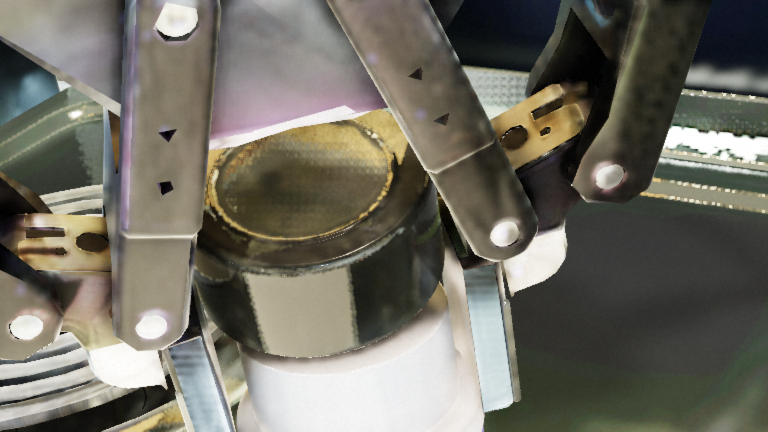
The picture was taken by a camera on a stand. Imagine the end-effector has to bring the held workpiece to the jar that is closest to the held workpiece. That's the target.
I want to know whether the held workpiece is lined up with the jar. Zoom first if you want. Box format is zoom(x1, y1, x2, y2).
zoom(110, 22, 520, 432)
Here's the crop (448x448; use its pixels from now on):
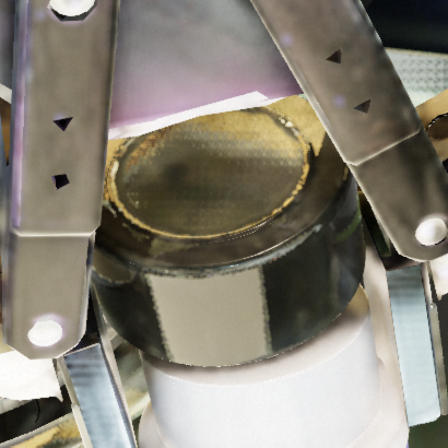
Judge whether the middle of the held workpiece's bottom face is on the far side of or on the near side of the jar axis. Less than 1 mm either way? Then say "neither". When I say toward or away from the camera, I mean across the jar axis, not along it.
far side
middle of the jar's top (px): (252, 315)
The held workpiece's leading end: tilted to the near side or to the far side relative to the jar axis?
far side
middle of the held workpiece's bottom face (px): (230, 263)
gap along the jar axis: 8 mm
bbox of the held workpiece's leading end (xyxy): [95, 171, 365, 367]
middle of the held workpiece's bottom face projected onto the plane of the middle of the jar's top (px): (238, 304)
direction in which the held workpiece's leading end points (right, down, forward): [0.11, 0.72, 0.68]
